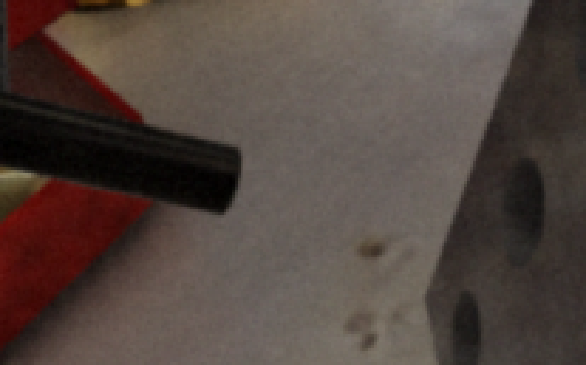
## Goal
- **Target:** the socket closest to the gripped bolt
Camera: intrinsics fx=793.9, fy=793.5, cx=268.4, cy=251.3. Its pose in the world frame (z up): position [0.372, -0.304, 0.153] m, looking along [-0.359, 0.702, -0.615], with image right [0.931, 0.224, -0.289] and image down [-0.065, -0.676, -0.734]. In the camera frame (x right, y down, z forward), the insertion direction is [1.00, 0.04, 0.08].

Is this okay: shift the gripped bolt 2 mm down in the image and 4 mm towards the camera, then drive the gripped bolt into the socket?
No. Swing the gripped bolt's back end 10° down in the image and 9° away from the camera, pivoting on its leading end. Then make that move, and guide it straight in.
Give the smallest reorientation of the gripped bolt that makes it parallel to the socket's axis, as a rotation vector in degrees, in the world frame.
[3, -13, -1]
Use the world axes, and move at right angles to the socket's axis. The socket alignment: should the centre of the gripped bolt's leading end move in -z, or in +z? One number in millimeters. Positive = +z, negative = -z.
0
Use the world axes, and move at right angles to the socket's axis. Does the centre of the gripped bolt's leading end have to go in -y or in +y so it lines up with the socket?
-y
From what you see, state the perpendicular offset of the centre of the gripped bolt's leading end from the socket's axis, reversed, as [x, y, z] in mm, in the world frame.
[1.3, -4.0, 0.4]
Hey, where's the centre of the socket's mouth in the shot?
[521, 212]
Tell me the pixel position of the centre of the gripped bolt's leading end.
[232, 182]
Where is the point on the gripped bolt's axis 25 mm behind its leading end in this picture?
[18, 132]
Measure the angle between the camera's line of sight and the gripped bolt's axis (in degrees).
80°
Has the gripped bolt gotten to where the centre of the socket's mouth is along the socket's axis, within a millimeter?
No
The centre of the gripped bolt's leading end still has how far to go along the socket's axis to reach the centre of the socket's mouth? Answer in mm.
34 mm
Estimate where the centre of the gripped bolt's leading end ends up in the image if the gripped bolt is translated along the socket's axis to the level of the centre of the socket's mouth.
[511, 195]
